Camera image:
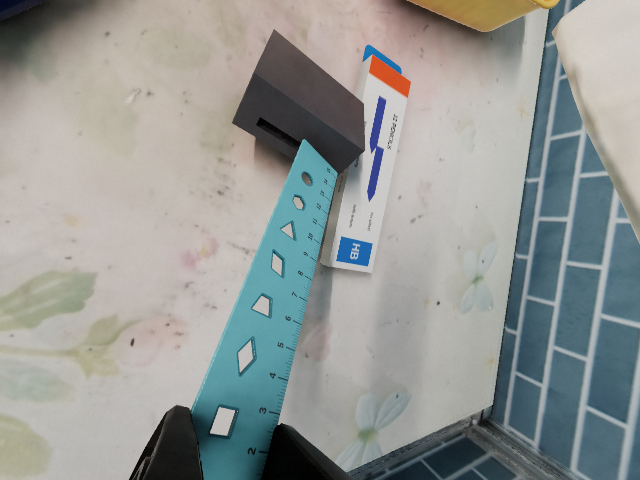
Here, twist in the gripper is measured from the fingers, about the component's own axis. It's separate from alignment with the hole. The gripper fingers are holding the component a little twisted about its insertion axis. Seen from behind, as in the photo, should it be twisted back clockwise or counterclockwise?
Counterclockwise
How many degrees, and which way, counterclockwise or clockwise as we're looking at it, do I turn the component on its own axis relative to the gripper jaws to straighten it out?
10 degrees counterclockwise
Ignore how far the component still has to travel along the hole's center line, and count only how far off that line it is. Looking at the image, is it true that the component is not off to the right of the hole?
No
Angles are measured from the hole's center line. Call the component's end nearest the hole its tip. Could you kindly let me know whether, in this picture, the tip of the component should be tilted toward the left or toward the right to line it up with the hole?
The tip should be tilted toward the left.
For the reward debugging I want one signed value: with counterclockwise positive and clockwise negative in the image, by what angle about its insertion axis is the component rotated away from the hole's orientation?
-11°
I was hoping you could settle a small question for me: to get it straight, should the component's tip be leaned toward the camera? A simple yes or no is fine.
Yes
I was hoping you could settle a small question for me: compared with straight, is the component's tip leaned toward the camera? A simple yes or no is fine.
No
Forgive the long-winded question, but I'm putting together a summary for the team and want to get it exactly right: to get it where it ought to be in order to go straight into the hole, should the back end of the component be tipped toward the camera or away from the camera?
Away
